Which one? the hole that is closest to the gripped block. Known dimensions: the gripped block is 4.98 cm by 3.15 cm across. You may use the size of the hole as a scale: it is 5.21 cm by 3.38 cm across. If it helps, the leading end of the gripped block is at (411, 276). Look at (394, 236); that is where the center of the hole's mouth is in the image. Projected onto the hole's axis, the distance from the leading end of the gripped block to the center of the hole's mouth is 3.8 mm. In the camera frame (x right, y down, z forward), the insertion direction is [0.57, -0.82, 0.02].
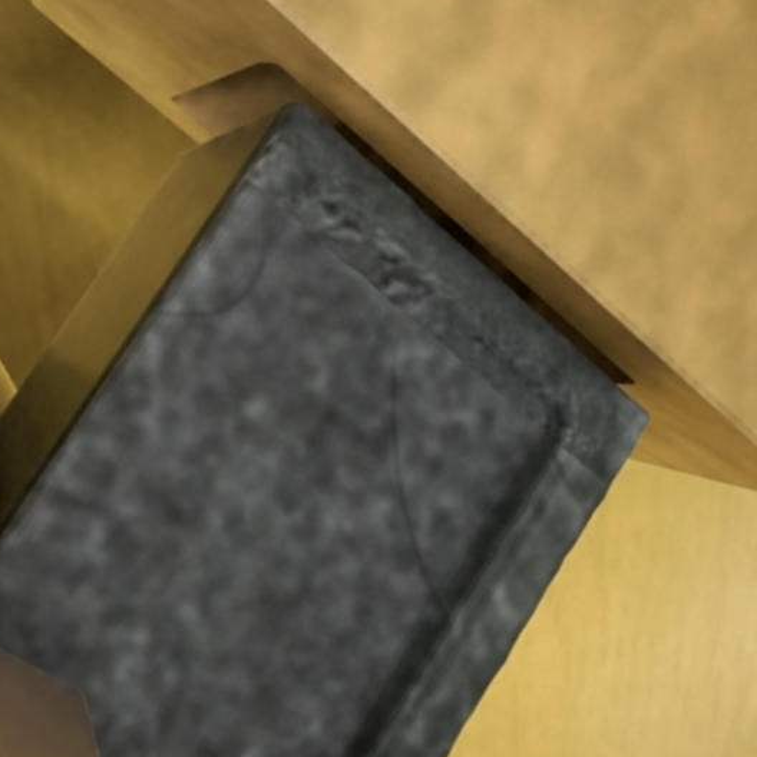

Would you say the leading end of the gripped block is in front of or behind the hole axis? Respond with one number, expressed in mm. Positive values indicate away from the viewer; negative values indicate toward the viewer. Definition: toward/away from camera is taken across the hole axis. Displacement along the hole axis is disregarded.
-4.8
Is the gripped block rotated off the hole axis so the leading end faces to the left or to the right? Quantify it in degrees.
2° left
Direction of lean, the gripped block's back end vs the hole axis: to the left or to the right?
right
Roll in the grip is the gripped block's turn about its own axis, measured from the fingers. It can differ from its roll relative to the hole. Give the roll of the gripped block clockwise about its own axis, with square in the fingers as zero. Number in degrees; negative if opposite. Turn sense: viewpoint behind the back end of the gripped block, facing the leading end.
-1
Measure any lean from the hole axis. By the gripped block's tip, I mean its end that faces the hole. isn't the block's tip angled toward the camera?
no
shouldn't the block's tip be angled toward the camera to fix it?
yes
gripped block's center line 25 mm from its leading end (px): (285, 471)
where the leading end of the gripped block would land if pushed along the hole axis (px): (432, 247)
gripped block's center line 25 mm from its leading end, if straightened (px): (277, 469)
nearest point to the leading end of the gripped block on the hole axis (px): (374, 264)
